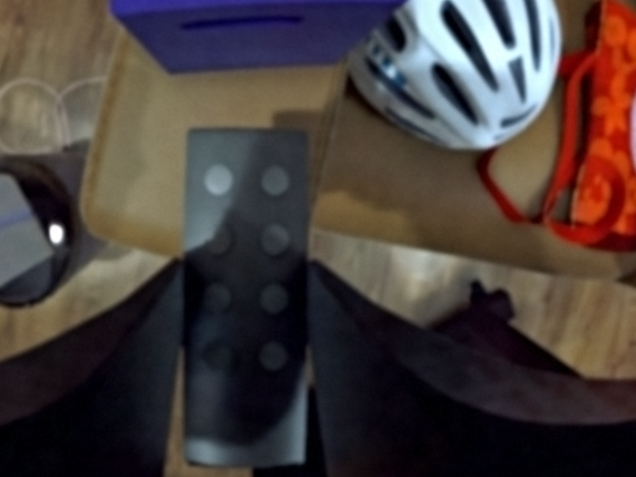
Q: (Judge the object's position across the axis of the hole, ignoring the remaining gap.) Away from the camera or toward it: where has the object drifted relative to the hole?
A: Away from it

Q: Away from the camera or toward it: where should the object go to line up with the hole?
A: Toward it

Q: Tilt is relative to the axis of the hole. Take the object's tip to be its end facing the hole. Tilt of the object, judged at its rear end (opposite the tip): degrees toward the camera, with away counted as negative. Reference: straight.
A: 11.7°

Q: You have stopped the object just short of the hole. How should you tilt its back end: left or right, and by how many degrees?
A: Right, 4.4°

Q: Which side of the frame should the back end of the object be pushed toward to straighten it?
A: Right
